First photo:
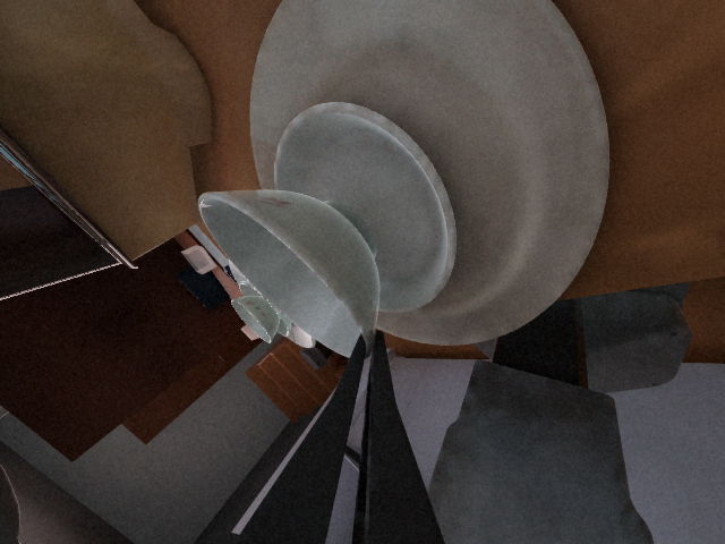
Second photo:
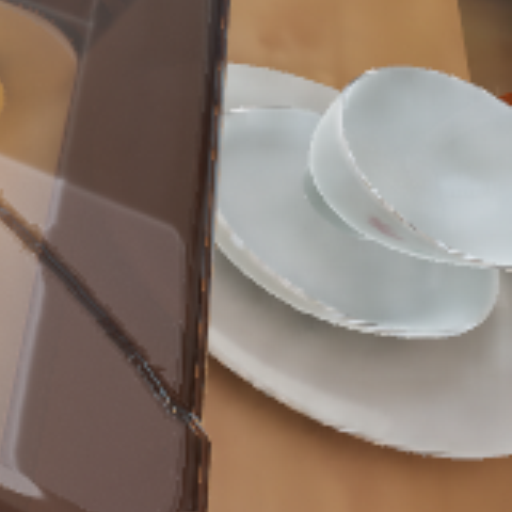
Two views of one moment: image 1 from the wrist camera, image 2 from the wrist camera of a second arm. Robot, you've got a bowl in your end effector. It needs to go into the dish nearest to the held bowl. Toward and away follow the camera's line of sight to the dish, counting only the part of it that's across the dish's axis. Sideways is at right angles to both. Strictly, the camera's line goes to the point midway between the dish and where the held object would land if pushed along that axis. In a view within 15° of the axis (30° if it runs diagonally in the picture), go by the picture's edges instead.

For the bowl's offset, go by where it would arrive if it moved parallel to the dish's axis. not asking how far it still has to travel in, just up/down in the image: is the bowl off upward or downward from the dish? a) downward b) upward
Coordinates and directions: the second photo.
b

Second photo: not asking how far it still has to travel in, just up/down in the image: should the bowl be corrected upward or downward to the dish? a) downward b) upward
a

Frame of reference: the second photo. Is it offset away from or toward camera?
Away

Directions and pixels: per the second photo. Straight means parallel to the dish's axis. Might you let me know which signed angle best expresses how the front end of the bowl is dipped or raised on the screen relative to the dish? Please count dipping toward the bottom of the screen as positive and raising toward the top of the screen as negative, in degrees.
-7°

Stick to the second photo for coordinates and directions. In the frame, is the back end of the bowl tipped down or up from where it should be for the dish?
down
